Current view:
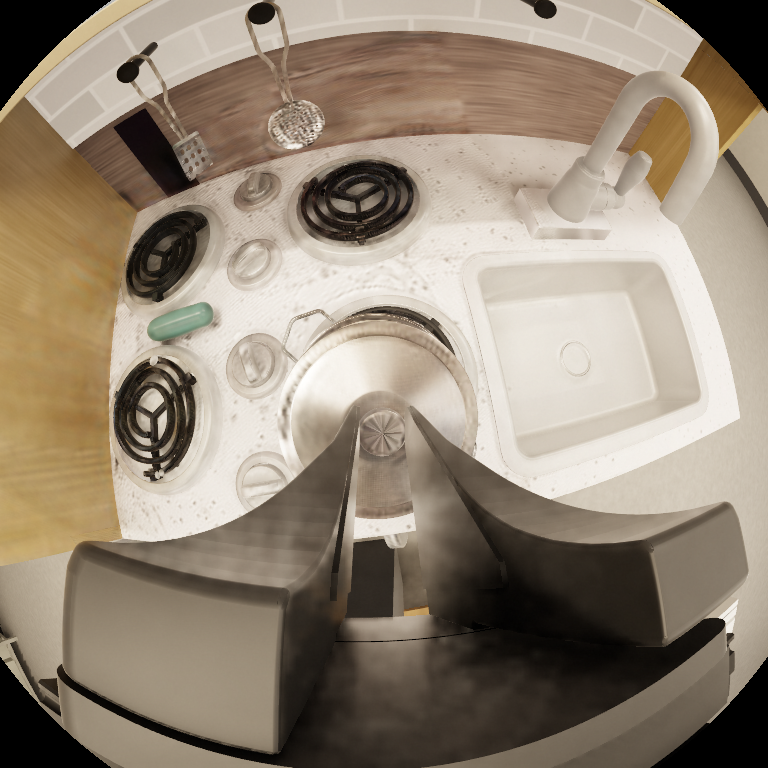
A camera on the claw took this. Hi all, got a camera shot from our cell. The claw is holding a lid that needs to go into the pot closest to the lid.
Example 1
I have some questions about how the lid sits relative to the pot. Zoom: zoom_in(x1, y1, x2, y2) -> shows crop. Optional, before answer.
zoom_in(170, 290, 590, 710)
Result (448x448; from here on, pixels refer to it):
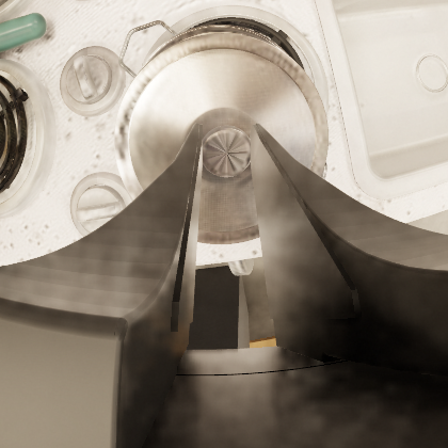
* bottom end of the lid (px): (223, 144)
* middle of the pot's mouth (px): (217, 112)
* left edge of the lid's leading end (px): (114, 145)
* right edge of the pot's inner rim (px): (307, 111)
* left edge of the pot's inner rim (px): (129, 112)
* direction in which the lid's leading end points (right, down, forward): [-0.08, -0.06, 0.99]
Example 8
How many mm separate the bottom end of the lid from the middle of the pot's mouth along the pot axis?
Hard to tell when looking along the axis: about 25 to 44 mm. A side view would help.
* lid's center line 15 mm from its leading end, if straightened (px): (221, 142)
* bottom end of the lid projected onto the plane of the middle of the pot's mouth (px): (227, 148)
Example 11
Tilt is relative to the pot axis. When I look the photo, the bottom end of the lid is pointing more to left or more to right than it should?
left
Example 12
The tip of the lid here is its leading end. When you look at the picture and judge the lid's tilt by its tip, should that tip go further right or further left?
The tip should go further right.
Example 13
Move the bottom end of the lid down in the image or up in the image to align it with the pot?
up
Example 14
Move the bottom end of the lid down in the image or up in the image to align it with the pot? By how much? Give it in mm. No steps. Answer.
up, 19.2 mm
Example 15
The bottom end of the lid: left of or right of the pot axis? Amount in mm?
right, 5.3 mm
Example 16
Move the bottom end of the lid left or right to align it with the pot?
left
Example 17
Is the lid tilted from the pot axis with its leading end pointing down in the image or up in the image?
up
